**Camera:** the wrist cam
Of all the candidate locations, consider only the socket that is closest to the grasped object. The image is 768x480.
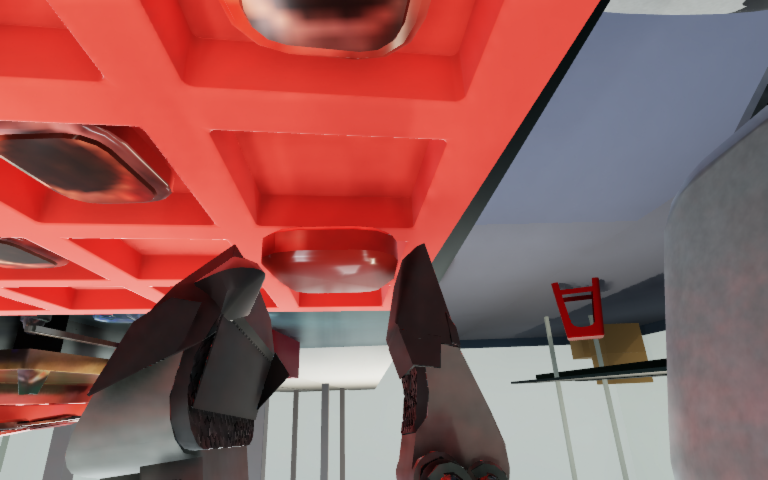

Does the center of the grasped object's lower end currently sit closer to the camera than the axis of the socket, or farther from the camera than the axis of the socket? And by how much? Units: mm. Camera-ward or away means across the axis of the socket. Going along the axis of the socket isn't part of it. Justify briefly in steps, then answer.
Leading end at (333, 246), socket at (335, 191)
Gap along the axis ≈ 15.0 mm
Pushed straight in, it lands at (334, 196)
Its miss has a component of 4.4 px farther from the camera
Scale that way ≈ 1.66 px/mm
Offset = 4.4 / 1.66 = 2.7 mm
Answer: Farther, 2.7 mm
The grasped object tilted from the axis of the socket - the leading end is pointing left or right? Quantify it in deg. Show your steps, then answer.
Leading end at (333, 246)
10 mm back along its center line: (333, 283)
If it were straight, that would be at (333, 282)
The difference has a component of 0.2 px left
At about 3.88 px/mm, that's 0.2 / 3.88 = 0.1 mm
Its tail end leans asin(0.1 / 10) = 1° that way, so its leading end points right
Answer: Right, 1°
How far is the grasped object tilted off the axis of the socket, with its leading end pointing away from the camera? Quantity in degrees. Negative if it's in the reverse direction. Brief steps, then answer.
If it were straight, the grasped object would be seen about 70° from end-on
It's seen about 73° from end-on
Its tail end leans 73 - 70 = 3° farther from the camera, so its leading end points closer to the camera
Answer: -3
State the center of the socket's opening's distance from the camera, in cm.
11.4 cm
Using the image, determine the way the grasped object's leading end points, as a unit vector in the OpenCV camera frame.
[-0.03, -0.95, 0.31]
